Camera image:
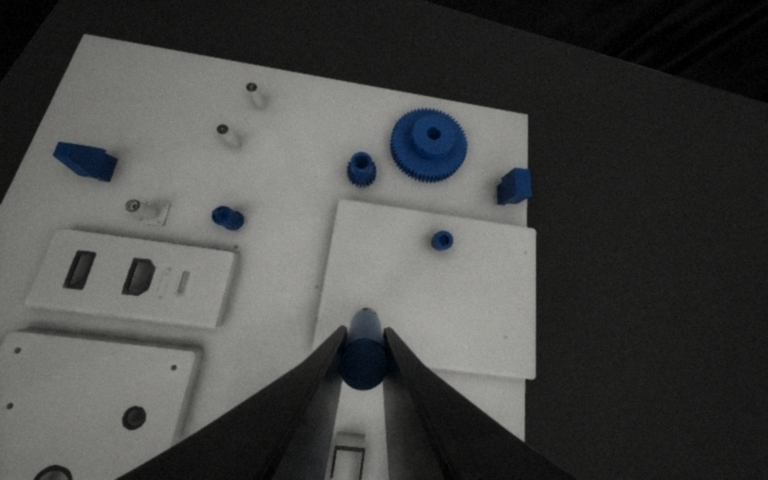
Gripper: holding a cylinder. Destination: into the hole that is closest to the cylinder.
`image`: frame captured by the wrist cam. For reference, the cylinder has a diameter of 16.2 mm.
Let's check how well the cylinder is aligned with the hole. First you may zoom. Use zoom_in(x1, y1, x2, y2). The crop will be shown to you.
zoom_in(320, 280, 430, 390)
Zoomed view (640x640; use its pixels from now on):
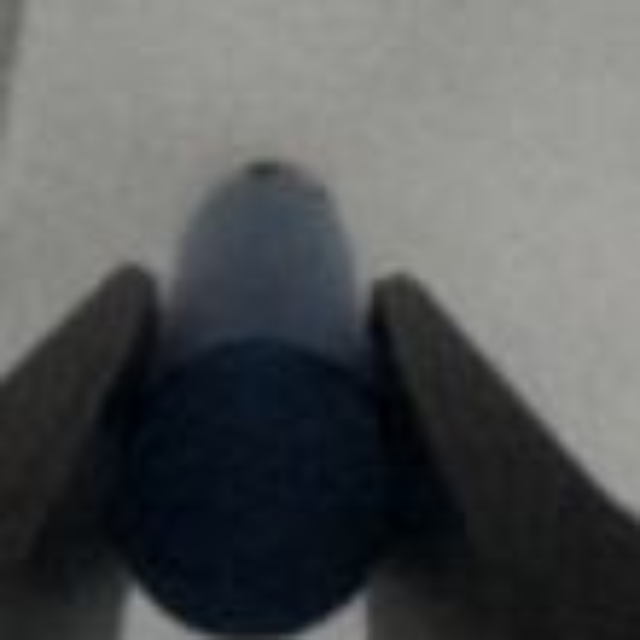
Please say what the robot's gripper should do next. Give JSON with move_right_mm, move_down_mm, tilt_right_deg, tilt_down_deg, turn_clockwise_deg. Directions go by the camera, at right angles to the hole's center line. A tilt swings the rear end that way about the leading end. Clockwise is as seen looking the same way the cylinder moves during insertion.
{"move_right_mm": 0.1, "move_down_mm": 2.1, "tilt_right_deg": 1, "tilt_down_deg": -4, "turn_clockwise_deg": 0}
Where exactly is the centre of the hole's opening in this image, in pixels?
(265, 238)
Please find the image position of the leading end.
(264, 264)
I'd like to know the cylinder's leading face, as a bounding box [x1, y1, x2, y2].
[177, 175, 351, 355]
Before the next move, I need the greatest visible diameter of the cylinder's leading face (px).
181
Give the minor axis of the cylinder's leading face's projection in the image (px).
173
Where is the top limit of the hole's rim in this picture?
(266, 161)
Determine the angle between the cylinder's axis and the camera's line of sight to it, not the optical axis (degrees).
14
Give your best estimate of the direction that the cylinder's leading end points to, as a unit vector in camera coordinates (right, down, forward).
[-0.07, 0.12, 0.99]
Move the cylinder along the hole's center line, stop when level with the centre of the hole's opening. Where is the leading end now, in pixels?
(264, 219)
